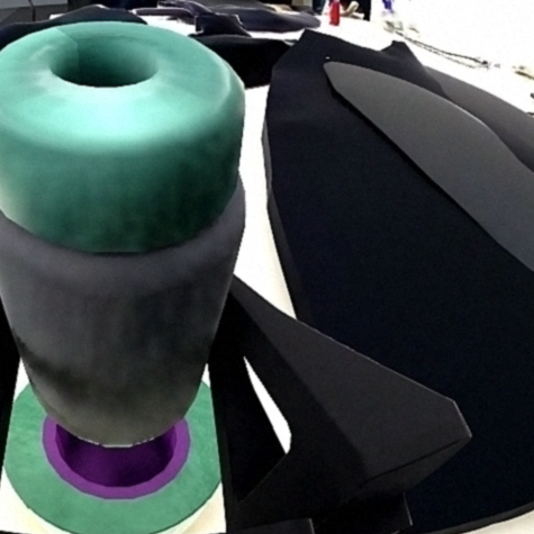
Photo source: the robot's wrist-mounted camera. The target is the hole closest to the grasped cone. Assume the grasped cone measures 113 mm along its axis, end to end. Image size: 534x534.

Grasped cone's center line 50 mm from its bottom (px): (113, 305)
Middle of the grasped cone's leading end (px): (114, 380)

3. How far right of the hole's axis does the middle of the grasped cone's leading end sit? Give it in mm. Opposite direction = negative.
0.1

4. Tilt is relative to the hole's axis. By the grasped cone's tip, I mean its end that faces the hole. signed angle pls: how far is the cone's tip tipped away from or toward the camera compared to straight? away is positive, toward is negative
+11°
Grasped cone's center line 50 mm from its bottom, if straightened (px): (110, 276)
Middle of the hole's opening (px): (115, 434)
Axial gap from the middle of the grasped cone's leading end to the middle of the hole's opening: 57.1 mm

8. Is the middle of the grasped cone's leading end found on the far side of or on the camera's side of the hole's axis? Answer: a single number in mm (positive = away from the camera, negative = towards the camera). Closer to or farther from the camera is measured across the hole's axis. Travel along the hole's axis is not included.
-5.3

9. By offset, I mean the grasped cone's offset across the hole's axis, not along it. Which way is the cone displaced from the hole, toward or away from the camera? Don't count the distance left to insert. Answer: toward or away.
toward
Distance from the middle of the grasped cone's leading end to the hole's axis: 5.3 mm
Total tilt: 11 deg
